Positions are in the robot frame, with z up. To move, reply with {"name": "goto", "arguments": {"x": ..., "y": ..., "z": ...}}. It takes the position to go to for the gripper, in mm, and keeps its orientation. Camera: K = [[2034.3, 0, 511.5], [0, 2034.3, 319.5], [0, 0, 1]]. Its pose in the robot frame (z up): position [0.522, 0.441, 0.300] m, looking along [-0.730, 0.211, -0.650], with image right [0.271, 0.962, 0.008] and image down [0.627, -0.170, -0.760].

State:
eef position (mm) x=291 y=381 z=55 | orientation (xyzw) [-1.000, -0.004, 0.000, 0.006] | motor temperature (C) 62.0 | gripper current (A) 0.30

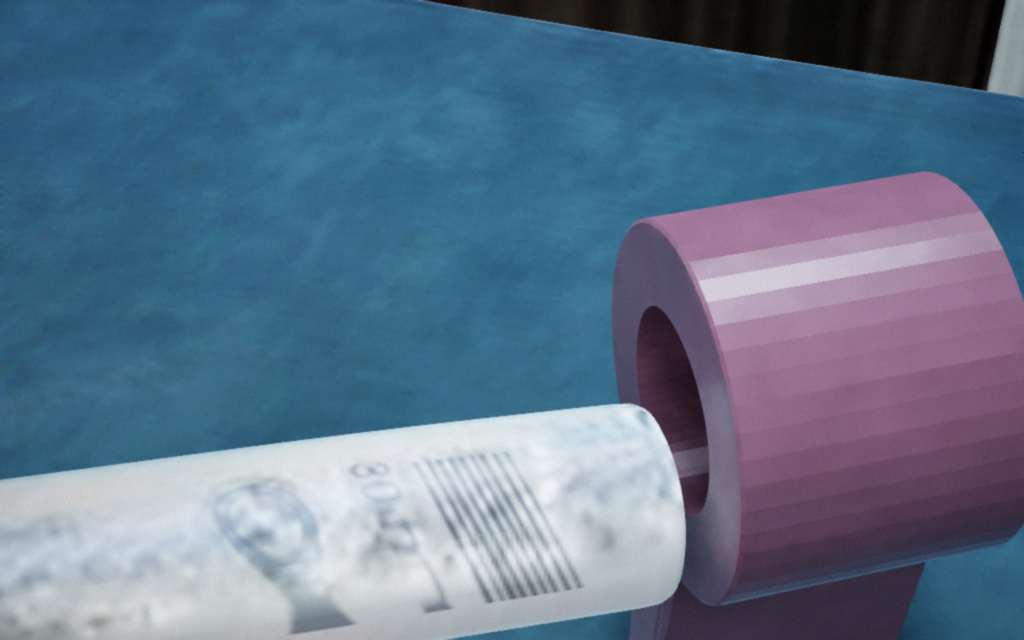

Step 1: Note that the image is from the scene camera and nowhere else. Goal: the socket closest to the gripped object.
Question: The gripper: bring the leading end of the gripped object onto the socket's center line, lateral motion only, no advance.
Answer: {"name": "goto", "arguments": {"x": 280, "y": 381, "z": 65}}
